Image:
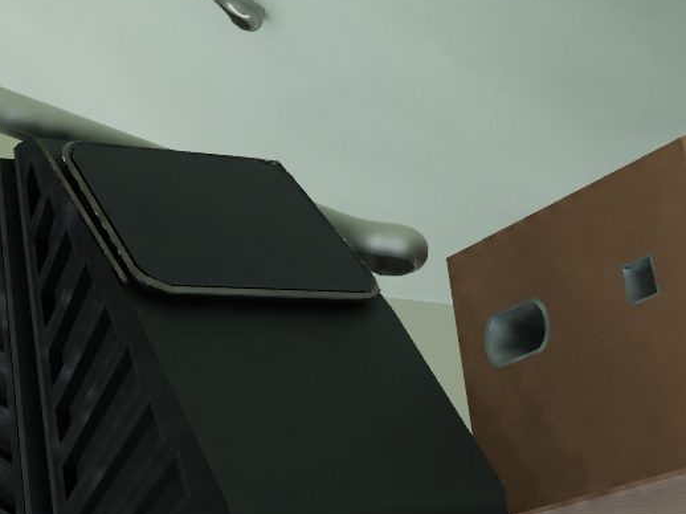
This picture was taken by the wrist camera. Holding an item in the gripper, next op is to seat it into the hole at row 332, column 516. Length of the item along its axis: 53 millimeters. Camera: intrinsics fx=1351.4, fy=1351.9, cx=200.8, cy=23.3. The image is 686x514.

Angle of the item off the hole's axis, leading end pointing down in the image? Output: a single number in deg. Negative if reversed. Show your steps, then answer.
Leading end at (420, 260)
30 mm back along its center line: (187, 176)
If it were straight, that would be at (179, 224)
The difference has a component of 48.3 px up in the image
At about 10.05 px/mm, that's 48.3 / 10.05 = 4.8 mm
Its rear end leans asin(4.8 / 30) = 9° that way, so its leading end points down in the image
Final answer: 9
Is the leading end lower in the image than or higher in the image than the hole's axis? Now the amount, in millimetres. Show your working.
Leading end at (420, 260), hole at (516, 332)
Gap along the axis ≈ 8.6 mm
Pushed straight in, it lands at (481, 269)
Its miss has a component of 58.2 px up in the image
Scale that way ≈ 9.24 px/mm
Offset = 58.2 / 9.24 = 6.3 mm
Final answer: 6.3 mm higher
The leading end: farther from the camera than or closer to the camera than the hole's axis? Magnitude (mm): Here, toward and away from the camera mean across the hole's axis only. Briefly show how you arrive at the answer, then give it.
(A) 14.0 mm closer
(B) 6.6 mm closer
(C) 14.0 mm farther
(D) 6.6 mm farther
Leading end at (420, 260), hole at (516, 332)
Gap along the axis ≈ 8.6 mm
Pushed straight in, it lands at (481, 269)
Its miss has a component of 40.4 px farther from the camera
Scale that way ≈ 6.08 px/mm
Offset = 40.4 / 6.08 = 6.6 mm
Final answer: D
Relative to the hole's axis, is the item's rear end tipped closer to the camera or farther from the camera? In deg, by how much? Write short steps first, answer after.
If it were straight, the item would be seen about 53° from end-on
It's seen about 54° from end-on
Its rear end leans 54 - 53 = 1° farther from the camera, so its leading end points closer to the camera
Final answer: 1° farther
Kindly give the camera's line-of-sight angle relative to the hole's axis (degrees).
49
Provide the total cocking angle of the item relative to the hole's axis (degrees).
9
